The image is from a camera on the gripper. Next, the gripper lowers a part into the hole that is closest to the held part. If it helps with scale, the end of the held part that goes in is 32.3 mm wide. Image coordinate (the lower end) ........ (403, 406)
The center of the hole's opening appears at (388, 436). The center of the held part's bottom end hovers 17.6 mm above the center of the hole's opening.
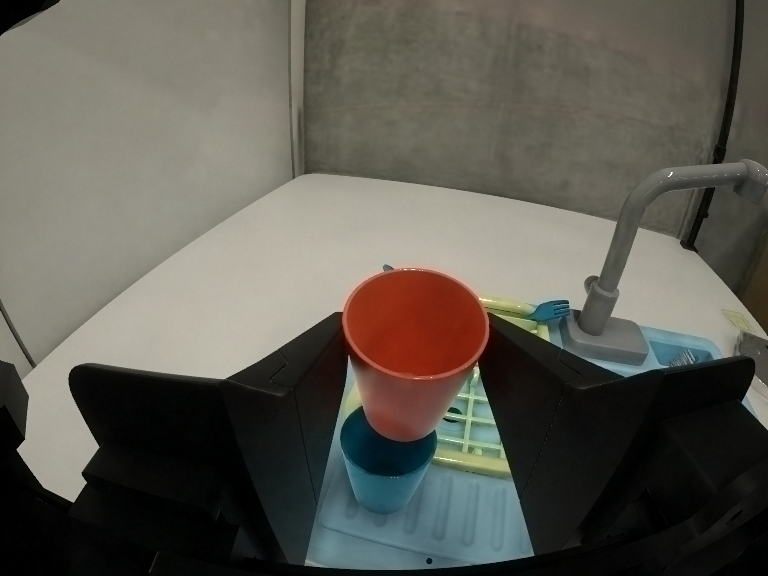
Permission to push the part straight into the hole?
Not yet. Tilt the part's top 11 degrees away from the viewer, pivoting on its lower end. Move the part 4.5 mm to the left and 3.2 mm toward the viewer. Then guide it straight in.

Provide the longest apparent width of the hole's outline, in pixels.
91 px

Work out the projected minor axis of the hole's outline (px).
73 px

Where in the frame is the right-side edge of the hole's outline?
(434, 440)

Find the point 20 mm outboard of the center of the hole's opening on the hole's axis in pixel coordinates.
(391, 407)

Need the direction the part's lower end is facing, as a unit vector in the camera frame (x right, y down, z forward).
[-0.03, 0.72, 0.69]

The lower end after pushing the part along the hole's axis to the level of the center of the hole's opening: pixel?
(400, 431)

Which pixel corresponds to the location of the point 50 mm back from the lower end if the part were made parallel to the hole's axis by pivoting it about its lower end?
(416, 301)
